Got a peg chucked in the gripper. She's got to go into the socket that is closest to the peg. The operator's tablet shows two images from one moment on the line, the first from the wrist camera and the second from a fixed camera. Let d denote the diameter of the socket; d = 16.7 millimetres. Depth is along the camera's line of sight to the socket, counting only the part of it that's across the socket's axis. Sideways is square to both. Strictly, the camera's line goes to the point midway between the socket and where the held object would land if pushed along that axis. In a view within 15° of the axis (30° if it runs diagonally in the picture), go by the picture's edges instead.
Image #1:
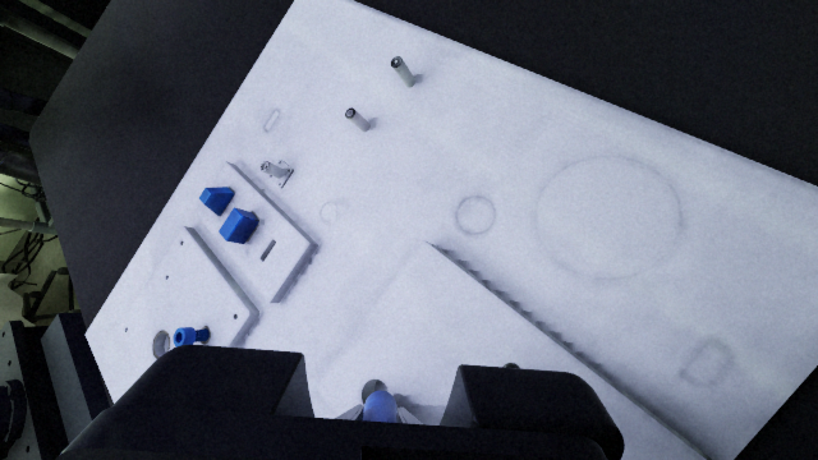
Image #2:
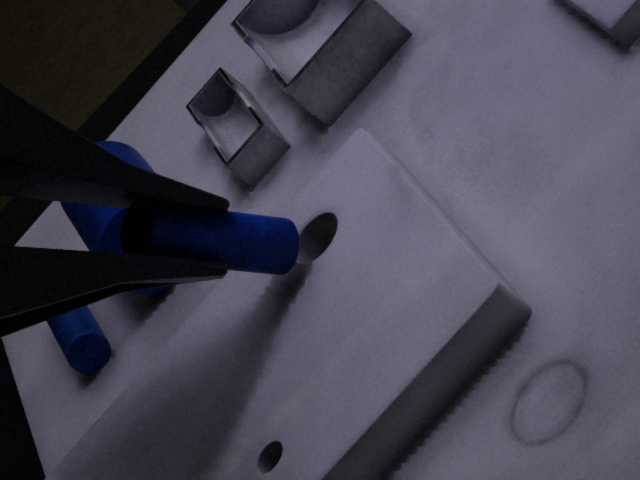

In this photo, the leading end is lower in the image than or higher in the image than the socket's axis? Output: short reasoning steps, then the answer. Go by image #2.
Leading end at (283, 246), socket at (315, 237)
Gap along the axis ≈ 7.2 mm
Pushed straight in, it lands at (301, 260)
Its miss has a component of 26.1 px toward the bottom of the picture
Scale that way ≈ 3.54 px/mm
Offset = 26.1 / 3.54 = 7.4 mm
Final answer: Lower

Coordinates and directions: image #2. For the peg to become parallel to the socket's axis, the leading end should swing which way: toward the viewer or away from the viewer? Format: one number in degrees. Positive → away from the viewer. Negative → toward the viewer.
-12
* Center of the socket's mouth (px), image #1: (375, 396)
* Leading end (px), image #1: (380, 407)
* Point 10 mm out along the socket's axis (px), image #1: (365, 401)
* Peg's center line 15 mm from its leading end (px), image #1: (379, 418)
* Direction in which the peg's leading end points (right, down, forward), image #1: [-0.05, 0.16, 0.99]
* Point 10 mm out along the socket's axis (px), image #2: (290, 218)
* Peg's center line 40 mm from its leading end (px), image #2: (163, 233)
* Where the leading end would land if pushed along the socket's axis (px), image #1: (387, 403)

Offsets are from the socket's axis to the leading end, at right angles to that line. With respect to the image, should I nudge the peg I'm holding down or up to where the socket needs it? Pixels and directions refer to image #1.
up

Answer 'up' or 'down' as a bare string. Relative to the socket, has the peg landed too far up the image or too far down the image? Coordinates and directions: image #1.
down
